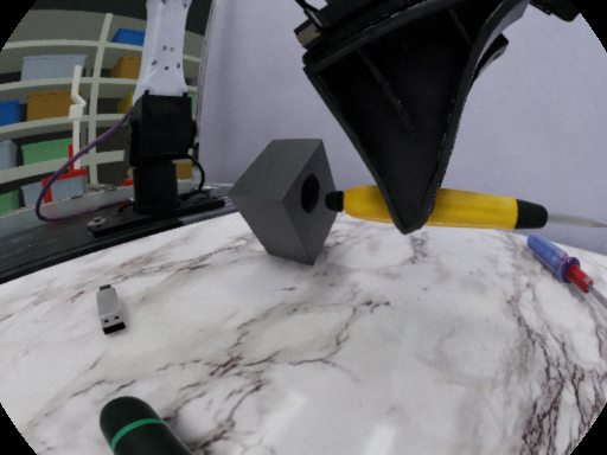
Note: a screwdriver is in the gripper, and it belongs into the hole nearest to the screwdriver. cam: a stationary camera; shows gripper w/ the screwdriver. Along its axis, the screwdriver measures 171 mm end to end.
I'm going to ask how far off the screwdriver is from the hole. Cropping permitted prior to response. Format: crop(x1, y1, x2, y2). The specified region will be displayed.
crop(220, 130, 350, 260)
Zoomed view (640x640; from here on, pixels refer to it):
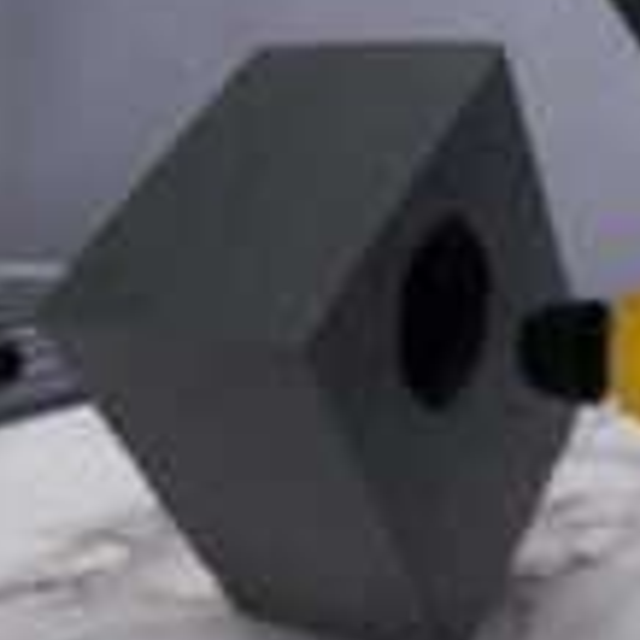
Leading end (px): [528, 350]
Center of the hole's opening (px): [447, 314]
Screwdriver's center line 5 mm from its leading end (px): [567, 352]
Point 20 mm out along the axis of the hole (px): [603, 333]
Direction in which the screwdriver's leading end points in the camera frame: [-0.86, -0.08, 0.51]
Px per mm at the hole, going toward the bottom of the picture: 8.3
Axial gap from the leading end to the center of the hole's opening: 10.6 mm
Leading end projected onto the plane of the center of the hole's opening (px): [448, 340]
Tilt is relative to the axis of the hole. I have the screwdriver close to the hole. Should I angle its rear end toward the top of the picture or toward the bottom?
Bottom
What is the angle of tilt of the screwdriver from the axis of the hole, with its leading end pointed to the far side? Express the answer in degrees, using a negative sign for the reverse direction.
2
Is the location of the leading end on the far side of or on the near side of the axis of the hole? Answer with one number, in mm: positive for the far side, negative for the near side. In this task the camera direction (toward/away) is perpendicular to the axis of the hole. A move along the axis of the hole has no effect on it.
1.0
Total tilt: 5°
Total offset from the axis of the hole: 3.2 mm
